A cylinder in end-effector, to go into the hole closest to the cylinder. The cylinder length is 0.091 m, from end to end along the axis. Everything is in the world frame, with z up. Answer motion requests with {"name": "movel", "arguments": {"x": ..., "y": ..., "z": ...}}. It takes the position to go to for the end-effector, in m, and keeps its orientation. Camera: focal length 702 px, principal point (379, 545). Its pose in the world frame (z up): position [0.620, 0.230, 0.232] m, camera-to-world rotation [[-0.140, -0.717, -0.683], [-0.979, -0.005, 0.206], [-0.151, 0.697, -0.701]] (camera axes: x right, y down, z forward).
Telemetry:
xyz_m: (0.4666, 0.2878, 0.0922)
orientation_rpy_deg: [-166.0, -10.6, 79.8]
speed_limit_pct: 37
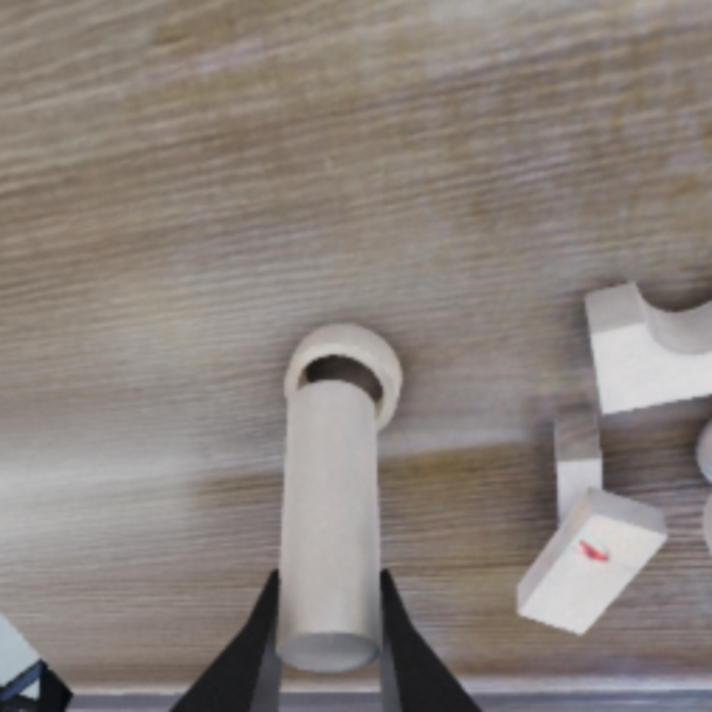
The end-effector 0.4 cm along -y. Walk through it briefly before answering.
Now at (0.4666, 0.2878, 0.0922)
Move by (0.0000, -0.0040, 0.0000)
x: 0.4666 + 0.0000 = 0.4666
y: 0.2878 - 0.0040 = 0.2838
z: 0.0922 + 0.0000 = 0.0922
Final answer: {"name": "movel", "arguments": {"x": 0.4666, "y": 0.2838, "z": 0.0922}}
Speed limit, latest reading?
37%
